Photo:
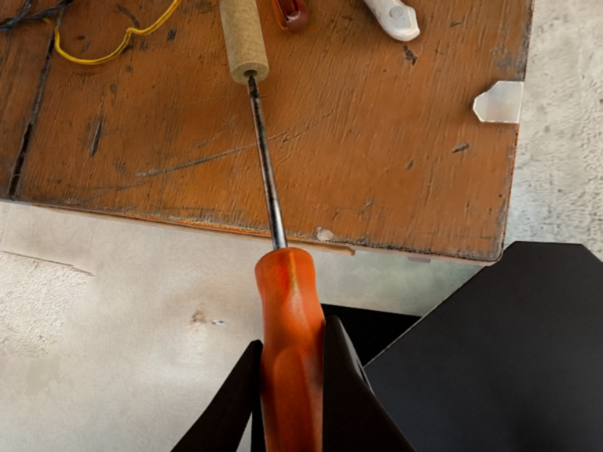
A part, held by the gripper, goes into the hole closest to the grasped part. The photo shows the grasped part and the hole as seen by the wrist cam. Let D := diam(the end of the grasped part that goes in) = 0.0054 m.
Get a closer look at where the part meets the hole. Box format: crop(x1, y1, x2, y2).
crop(180, 40, 280, 140)
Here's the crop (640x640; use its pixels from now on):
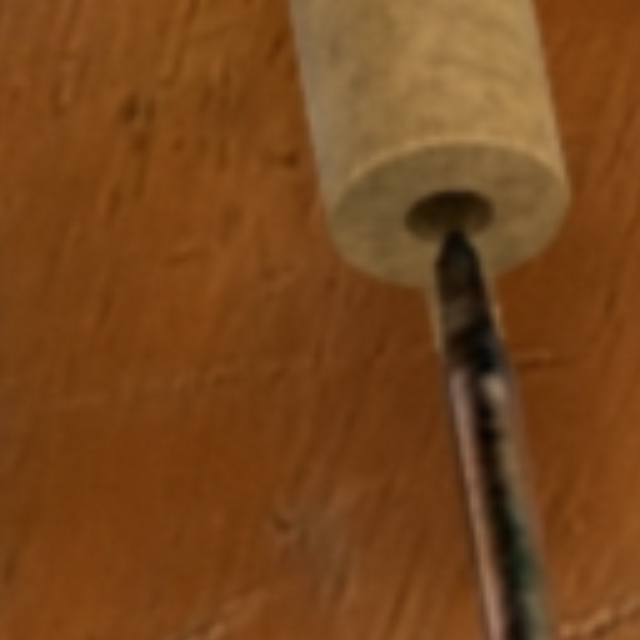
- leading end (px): [454, 235]
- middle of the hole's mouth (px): [449, 217]
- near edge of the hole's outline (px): [444, 190]
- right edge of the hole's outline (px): [494, 209]
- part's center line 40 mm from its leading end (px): [517, 593]
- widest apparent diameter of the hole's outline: 90 px
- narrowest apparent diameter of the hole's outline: 53 px
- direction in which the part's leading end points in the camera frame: [-0.17, -0.81, 0.56]
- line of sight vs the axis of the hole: 57°
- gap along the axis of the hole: 1.4 mm
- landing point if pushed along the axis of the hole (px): [451, 218]
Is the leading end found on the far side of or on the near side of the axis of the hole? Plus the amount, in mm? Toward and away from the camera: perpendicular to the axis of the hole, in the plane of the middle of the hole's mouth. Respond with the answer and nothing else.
far side, 0.2 mm
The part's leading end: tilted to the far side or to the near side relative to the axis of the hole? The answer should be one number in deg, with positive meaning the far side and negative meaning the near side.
21
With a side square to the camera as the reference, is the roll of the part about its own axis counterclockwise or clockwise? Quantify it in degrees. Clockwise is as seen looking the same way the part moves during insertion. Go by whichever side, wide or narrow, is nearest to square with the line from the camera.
Unclear from this view: probably between 7° clockwise and 22° counterclockwise. A closer look or another angle would help.
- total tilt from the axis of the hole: 21°
